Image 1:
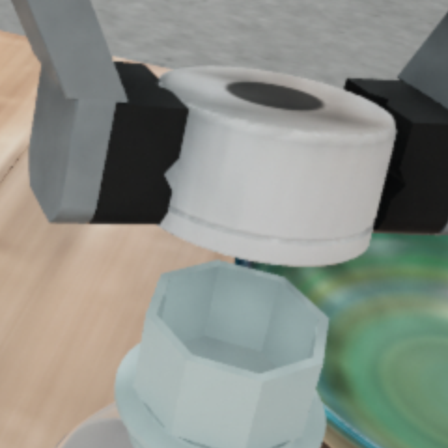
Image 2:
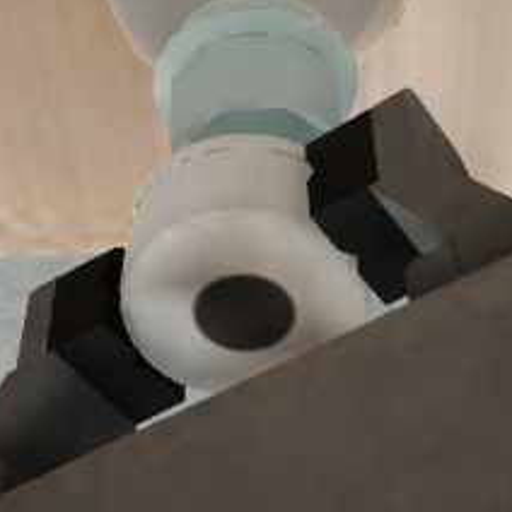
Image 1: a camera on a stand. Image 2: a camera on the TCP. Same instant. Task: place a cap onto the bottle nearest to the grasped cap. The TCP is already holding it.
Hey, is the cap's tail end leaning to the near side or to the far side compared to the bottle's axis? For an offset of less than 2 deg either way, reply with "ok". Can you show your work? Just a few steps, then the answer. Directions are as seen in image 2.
Leading end at [247, 229]
10 mm back along its center line: [245, 276]
If it were straight, that would be at [248, 287]
The difference has a component of 9.8 px to the near side
At about 4.76 px/mm, that's 9.8 / 4.76 = 2.1 mm
Its tail end leans asin(2.1 / 10) = 12° that way, so its leading end points to the far side
Answer: Near side
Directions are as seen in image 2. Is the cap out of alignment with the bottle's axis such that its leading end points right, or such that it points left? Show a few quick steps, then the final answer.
Leading end at [247, 229]
10 mm back along its center line: [245, 276]
If it were straight, that would be at [248, 287]
The difference has a component of 2.5 px left
At about 7.7 px/mm, that's 2.5 / 7.7 = 0.3 mm
Its tail end leans asin(0.3 / 10) = 2° that way, so its leading end points right
Answer: Right
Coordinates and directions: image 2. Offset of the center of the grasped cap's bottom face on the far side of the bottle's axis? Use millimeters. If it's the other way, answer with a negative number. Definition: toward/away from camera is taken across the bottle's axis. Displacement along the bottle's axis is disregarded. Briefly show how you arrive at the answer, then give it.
Image 2: leading end at [247, 229], bottle at [258, 164]
Image 1: leading end at [249, 217], bottle at [238, 316]
Let g be the gap along the axis, d the offset away from image 2's camera, and s the offset to the right in image 2
s ≈ -1.7 mm
In image 2 it looks 8.8 mm out along the axis: 0.73 g + 0.69 d = 8.8
In image 1 it looks 13.4 mm out along the axis: 0.8 g - 0.6 d - 0.04 s = 13.4
Solving: g = 14.6 mm, d = -2.7 mm
Answer: -2.7
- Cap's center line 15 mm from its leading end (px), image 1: [270, 113]
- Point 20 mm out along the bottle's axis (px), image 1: [265, 197]
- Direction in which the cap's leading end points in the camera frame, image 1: [-0.12, 0.95, 0.30]
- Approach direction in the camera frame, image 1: [-0.07, 0.87, 0.49]
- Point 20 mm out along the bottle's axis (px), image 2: [261, 272]
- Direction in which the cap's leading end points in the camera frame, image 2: [0.04, -0.63, 0.78]
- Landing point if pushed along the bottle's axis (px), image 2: [245, 151]
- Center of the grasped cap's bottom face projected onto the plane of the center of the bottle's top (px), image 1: [230, 301]
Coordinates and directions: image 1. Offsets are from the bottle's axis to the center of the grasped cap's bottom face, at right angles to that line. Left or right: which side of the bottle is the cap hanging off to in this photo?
left
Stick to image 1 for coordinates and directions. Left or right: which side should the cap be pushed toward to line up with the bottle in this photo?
right
